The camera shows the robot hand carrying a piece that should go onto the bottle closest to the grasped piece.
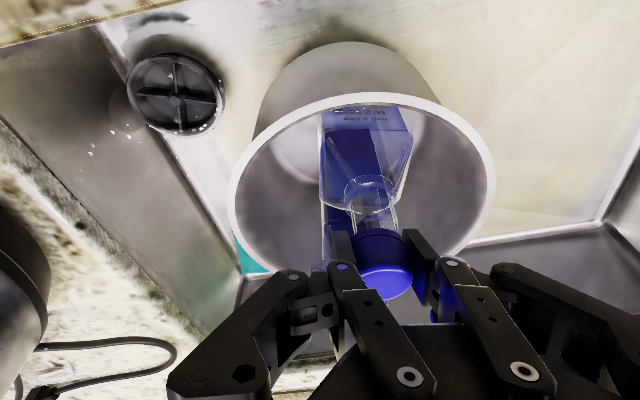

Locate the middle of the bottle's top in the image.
(375, 228)
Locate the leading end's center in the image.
(373, 248)
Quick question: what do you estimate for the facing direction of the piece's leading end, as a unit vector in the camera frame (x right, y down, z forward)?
[-0.04, -0.67, 0.74]
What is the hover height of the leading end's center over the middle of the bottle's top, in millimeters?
14.7
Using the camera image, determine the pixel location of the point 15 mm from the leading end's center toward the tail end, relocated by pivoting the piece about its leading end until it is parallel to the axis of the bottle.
(378, 272)
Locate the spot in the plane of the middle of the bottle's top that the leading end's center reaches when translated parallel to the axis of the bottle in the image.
(369, 228)
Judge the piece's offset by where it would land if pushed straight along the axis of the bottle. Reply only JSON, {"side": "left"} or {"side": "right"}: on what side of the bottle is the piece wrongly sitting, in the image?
{"side": "left"}
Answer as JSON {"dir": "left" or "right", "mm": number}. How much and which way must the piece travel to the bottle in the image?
{"dir": "right", "mm": 3.1}
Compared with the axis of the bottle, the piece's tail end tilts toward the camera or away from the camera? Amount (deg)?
1° away
